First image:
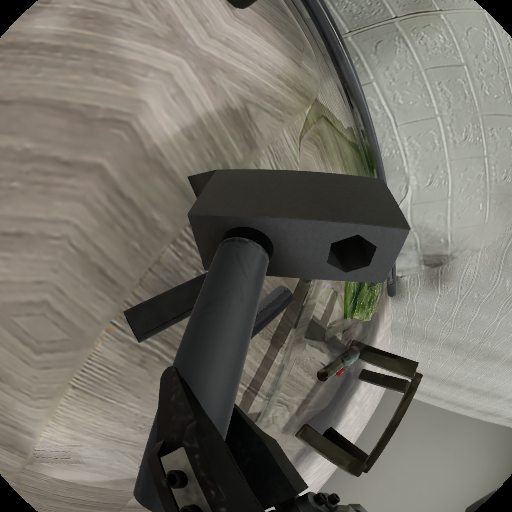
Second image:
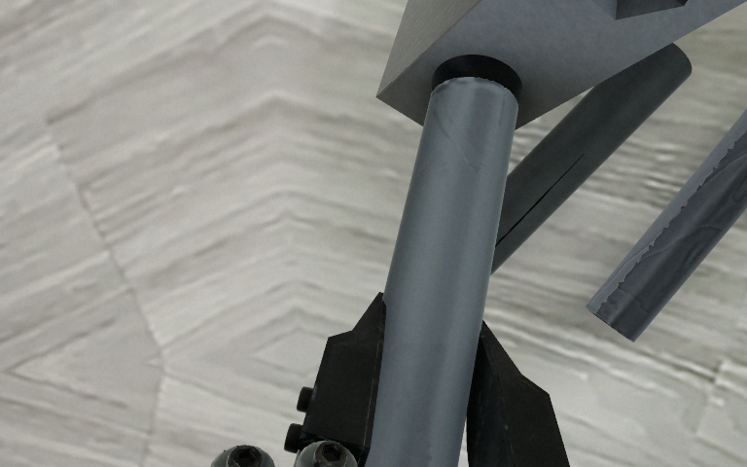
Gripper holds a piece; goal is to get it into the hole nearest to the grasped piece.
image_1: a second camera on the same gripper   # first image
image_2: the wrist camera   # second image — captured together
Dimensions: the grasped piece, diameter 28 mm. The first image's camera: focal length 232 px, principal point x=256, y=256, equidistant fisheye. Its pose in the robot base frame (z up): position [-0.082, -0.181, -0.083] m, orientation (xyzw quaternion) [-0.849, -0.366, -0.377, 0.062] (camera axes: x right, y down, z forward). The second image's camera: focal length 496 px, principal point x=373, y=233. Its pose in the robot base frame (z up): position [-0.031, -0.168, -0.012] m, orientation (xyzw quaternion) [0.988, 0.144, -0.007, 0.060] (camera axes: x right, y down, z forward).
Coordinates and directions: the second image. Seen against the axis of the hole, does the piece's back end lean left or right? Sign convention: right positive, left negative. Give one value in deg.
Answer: 1

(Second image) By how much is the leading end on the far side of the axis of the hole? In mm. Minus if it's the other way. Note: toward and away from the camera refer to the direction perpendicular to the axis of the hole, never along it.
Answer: 1.6

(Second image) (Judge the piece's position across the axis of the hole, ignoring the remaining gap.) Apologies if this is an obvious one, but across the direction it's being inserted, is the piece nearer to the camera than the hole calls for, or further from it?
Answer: further

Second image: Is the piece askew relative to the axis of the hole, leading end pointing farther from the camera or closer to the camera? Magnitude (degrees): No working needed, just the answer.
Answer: 5° closer

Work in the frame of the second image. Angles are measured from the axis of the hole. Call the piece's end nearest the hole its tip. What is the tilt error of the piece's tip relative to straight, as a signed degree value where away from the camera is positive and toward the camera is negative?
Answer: -5°
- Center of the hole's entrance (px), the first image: x=246, y=247
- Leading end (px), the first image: x=243, y=255
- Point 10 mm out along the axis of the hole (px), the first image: x=243, y=261
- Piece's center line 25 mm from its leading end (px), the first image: x=230, y=295
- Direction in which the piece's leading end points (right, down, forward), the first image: [0.21, -0.75, 0.63]
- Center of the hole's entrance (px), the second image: x=475, y=89
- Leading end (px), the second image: x=473, y=104
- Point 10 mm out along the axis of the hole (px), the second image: x=470, y=113
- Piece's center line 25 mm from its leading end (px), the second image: x=459, y=172
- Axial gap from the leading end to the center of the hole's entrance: 4.8 mm
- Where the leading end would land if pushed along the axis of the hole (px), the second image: x=476, y=92
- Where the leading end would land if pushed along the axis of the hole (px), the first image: x=244, y=249

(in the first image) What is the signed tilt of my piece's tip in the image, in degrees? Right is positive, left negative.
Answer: 2°

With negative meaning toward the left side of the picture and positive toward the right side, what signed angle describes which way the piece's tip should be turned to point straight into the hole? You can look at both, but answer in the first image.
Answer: -2°
